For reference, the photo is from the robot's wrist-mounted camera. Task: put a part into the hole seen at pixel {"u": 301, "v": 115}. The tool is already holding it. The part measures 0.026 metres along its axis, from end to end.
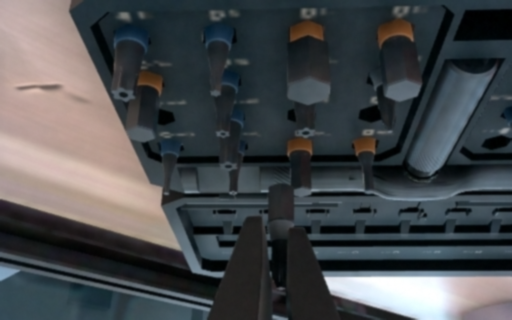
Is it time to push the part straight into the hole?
Not yet. Shift the part 5.5 mm right and 8.8 mm to the near side. Then push it straight in.
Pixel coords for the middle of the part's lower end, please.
[281, 188]
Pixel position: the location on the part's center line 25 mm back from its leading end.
[280, 286]
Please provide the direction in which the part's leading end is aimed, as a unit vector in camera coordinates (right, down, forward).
[0.02, -0.88, 0.48]
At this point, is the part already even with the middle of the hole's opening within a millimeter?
No
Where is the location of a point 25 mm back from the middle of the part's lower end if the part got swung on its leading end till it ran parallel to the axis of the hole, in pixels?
[282, 285]
